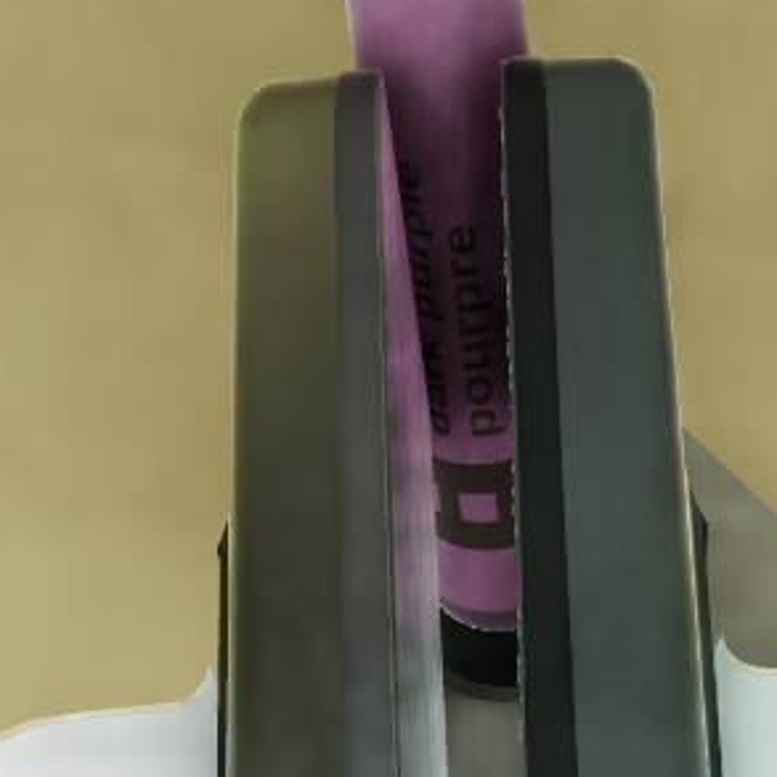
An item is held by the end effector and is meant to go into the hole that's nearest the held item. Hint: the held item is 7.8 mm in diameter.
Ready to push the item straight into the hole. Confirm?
Yes. It's lined up and straight, so slide it straight in.
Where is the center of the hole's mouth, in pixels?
(507, 622)
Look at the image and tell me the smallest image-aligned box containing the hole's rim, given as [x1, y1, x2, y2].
[428, 562, 586, 686]
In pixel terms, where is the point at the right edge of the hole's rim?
(586, 615)
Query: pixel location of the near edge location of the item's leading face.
(505, 635)
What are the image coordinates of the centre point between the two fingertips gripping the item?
(453, 175)
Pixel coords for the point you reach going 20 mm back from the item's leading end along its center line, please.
(468, 297)
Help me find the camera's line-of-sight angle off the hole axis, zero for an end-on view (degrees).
40
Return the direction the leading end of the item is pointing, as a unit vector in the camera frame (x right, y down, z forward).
[0.10, 0.81, 0.58]
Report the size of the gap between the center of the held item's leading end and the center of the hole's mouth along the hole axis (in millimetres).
2.8
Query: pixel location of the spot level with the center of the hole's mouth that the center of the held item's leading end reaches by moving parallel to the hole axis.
(504, 616)
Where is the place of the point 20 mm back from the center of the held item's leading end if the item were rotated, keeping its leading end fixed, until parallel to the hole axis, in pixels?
(475, 302)
